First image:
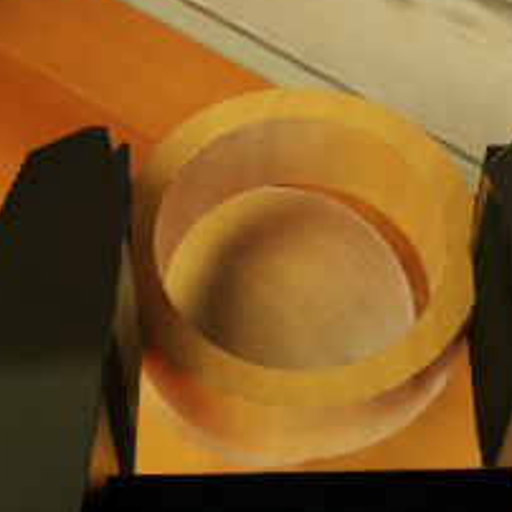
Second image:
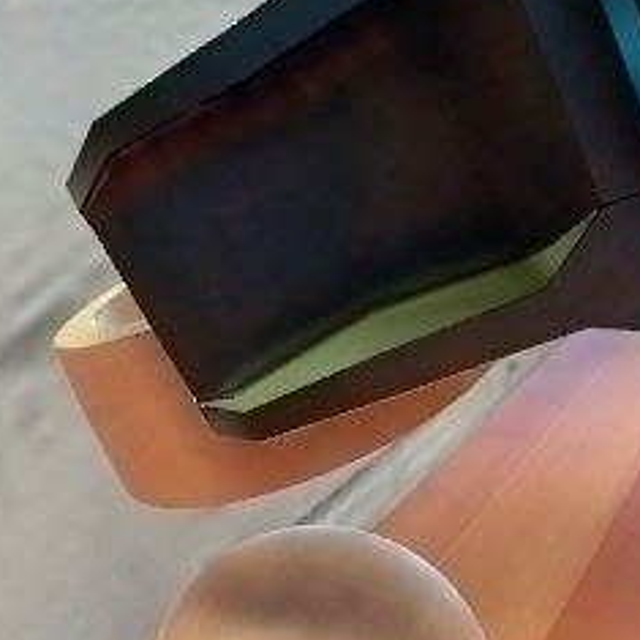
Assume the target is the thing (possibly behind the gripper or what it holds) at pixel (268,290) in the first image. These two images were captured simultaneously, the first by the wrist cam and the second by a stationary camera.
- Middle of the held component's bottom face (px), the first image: (296, 297)
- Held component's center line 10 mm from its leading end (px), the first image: (298, 258)
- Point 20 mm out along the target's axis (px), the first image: (272, 252)
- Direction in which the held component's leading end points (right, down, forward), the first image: [0.00, 0.53, 0.85]
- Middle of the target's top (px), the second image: (288, 553)
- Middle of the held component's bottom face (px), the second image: (308, 391)
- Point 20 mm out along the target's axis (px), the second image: (253, 370)
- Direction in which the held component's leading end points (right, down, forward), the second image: [0.31, 0.85, 0.43]
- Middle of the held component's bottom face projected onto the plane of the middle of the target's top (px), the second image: (331, 533)
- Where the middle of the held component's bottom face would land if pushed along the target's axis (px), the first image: (291, 324)
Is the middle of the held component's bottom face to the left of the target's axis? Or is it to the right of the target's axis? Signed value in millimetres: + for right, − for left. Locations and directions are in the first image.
3
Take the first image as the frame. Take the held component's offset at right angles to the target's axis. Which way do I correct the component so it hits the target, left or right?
left
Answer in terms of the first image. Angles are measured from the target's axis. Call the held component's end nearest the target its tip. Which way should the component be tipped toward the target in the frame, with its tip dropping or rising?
rising
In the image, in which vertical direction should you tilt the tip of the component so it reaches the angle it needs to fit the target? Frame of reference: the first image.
Up
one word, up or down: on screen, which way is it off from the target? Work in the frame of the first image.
down
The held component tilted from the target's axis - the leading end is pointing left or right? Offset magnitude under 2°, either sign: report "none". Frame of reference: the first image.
none
